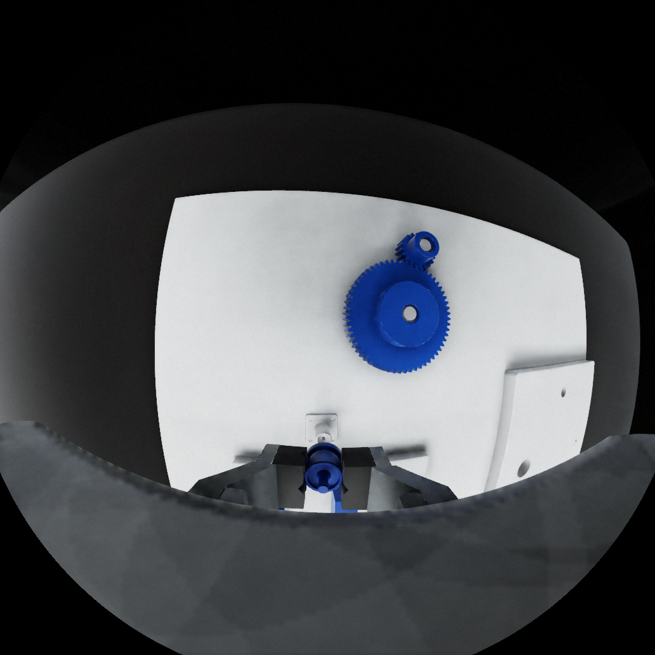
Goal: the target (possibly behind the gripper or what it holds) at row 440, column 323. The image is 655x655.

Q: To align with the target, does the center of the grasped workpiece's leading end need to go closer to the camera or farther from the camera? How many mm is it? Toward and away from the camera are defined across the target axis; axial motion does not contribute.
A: Farther, 4.0 mm

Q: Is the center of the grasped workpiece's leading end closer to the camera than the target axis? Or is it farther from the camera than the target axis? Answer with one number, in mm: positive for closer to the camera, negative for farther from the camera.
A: 4.0

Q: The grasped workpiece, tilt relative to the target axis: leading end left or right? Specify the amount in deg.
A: Right, 6 deg

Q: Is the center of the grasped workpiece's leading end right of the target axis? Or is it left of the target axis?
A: Left

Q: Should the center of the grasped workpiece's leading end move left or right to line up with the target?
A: Right

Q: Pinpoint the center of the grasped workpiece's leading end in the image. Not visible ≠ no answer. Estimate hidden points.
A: (324, 457)

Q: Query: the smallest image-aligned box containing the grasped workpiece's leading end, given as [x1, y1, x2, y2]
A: [305, 441, 342, 472]

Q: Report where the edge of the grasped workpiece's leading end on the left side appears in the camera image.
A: (305, 460)

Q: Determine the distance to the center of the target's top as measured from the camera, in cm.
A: 12.6 cm

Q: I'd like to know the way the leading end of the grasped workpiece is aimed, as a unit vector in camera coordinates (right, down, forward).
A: [0.00, 0.03, 1.00]

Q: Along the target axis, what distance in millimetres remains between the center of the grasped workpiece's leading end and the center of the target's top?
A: 26.4 mm

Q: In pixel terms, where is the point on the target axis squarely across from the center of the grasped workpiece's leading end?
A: (329, 465)

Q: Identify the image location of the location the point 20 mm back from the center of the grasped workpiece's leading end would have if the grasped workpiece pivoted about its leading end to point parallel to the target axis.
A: (329, 485)
